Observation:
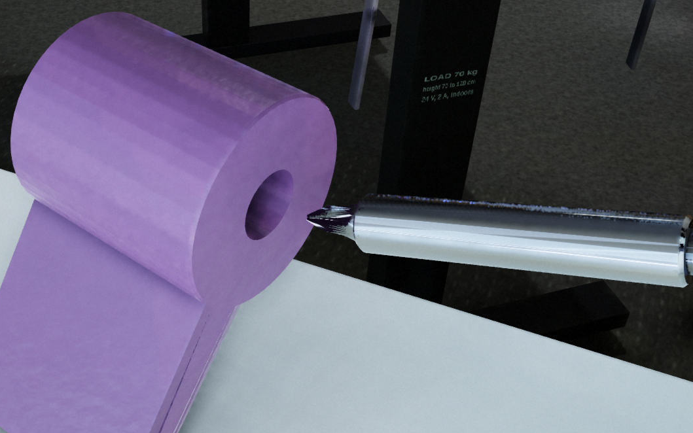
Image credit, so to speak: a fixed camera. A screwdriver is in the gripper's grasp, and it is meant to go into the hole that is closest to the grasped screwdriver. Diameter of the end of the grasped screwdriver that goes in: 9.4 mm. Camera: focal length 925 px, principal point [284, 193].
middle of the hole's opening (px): [269, 205]
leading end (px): [308, 217]
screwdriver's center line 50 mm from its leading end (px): [619, 245]
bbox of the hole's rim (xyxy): [244, 169, 293, 240]
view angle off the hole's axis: 62.1°
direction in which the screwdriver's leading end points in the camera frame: [-0.82, -0.06, 0.57]
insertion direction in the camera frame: [-0.79, -0.41, 0.46]
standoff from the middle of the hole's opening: 9.6 mm
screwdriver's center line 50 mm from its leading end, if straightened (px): [593, 368]
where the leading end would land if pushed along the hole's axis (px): [262, 194]
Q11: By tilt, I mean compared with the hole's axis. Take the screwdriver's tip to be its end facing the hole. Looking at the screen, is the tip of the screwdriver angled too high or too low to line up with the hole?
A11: Too low
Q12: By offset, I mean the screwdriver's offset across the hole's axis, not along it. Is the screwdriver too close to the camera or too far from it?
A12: Too close
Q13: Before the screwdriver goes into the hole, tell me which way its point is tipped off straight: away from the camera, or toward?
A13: Away
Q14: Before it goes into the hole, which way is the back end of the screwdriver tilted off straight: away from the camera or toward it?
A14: The back end is tilted 9.8° toward the camera.
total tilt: 21.2°
